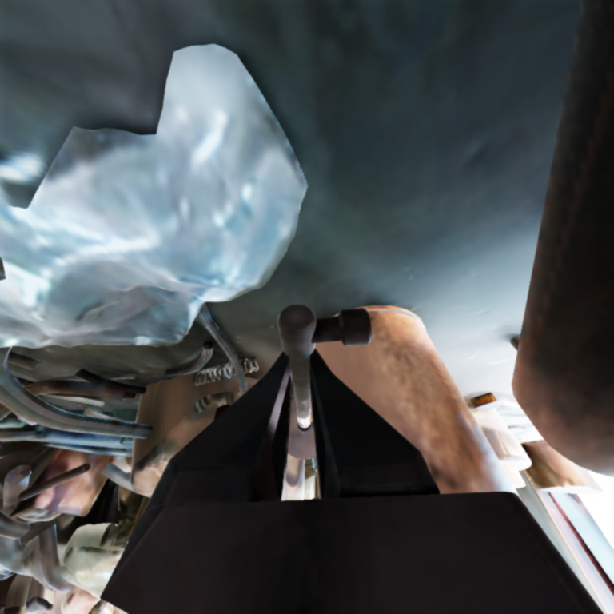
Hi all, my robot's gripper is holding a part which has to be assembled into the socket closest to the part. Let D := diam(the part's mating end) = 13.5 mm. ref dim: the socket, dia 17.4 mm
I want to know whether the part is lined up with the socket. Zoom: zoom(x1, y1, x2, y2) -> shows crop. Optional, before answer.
zoom(250, 370, 350, 470)
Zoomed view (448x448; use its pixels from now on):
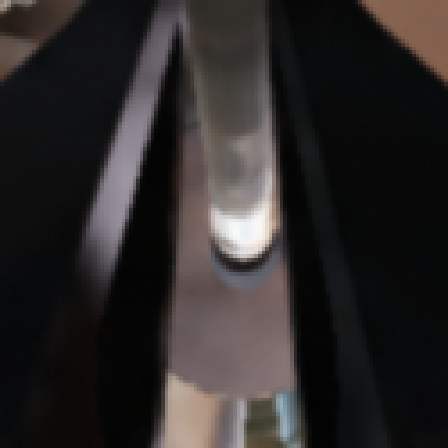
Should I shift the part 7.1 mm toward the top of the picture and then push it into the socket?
No. That move goes the wrong way. Swing the part's rear end 3 deg to the right and 19 deg toward the bottom of the picture, pivoting on its leading end. Shift the part 7.1 mm toward the bottom of the picture. Then slide it straight in.
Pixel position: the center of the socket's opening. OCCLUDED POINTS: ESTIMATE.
(245, 247)
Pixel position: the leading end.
(243, 226)
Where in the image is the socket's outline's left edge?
(209, 247)
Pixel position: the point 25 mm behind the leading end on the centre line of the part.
(240, 191)
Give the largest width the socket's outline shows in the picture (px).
84
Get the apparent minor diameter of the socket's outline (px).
72
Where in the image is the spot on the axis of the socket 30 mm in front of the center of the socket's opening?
(248, 265)
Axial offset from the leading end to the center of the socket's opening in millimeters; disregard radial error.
Unclear from nearly end-on: probably 9 to 35 mm. A side view would help.
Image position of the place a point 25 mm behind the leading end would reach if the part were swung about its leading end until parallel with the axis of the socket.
(246, 239)
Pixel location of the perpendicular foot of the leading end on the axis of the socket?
(248, 264)
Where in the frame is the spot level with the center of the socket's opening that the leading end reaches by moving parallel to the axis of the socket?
(240, 213)
